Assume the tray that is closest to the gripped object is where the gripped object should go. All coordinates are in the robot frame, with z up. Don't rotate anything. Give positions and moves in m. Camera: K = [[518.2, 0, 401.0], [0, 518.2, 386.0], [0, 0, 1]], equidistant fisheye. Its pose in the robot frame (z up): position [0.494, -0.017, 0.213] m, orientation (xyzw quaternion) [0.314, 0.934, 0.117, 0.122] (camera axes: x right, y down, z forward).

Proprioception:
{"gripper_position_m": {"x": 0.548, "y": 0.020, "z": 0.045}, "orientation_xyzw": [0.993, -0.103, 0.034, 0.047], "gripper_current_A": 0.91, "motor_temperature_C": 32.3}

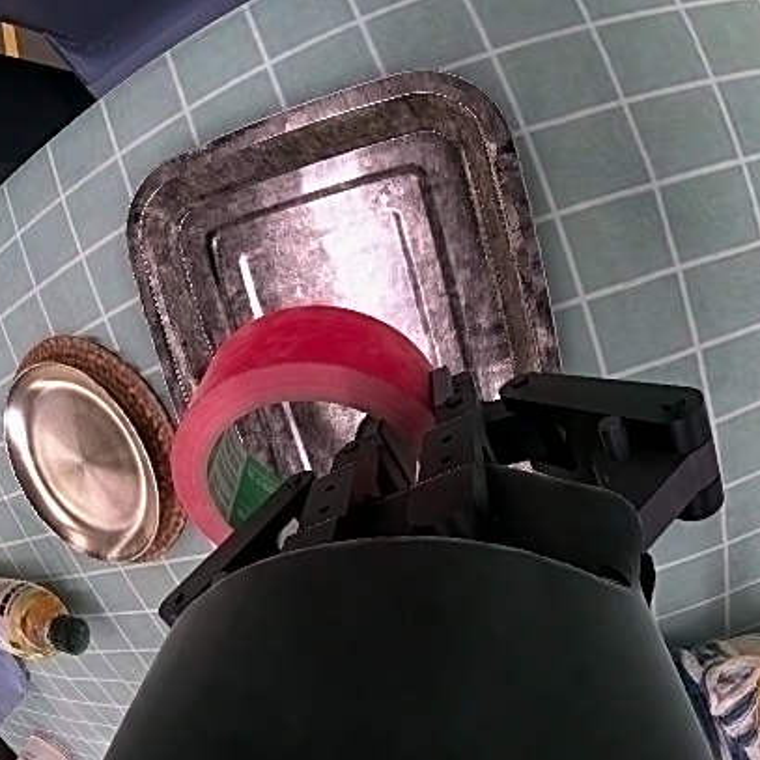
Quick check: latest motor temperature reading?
32.3 C

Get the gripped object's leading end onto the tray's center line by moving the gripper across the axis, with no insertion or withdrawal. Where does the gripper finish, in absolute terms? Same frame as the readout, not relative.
{"x": 0.541, "y": 0.020, "z": 0.045}
